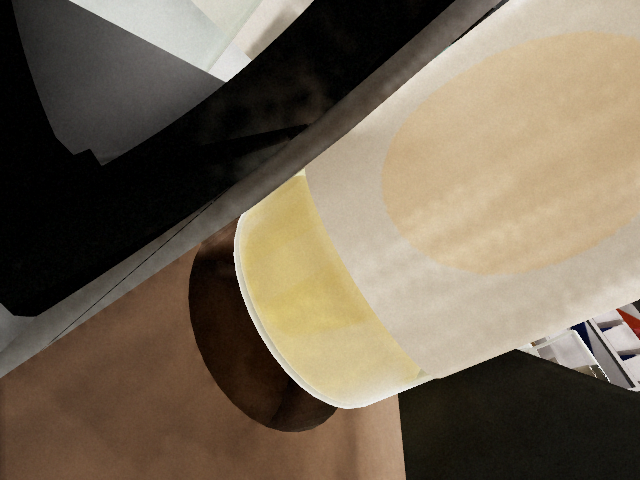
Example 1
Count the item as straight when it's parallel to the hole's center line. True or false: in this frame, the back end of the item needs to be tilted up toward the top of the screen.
False
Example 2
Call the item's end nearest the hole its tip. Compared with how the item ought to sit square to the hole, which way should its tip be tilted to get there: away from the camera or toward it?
Away from the camera
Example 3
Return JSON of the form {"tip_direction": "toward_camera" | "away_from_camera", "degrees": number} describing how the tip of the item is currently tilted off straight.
{"tip_direction": "toward_camera", "degrees": 9}
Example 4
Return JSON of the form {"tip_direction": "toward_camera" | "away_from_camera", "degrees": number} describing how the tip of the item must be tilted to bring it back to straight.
{"tip_direction": "away_from_camera", "degrees": 9}
